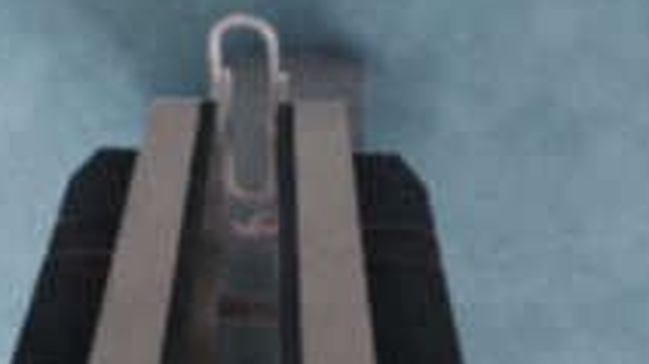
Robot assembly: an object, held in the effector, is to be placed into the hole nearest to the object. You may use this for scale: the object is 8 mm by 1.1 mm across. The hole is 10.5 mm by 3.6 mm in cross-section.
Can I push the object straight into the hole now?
Not yet. Turn the object 4 deg anticlockwise, as seen from its back end. Then push it straight in.

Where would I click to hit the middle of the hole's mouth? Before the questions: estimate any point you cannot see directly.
[253, 309]

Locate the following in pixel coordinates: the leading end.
[250, 235]

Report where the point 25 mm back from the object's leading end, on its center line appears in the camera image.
[247, 43]

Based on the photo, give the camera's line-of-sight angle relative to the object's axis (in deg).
48 deg

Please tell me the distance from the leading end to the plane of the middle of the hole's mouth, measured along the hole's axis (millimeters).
11 mm

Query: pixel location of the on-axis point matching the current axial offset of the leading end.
[250, 239]

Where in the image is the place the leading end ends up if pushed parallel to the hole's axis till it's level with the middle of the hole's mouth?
[253, 305]

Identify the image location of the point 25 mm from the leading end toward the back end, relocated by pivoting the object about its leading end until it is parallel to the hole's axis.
[243, 39]
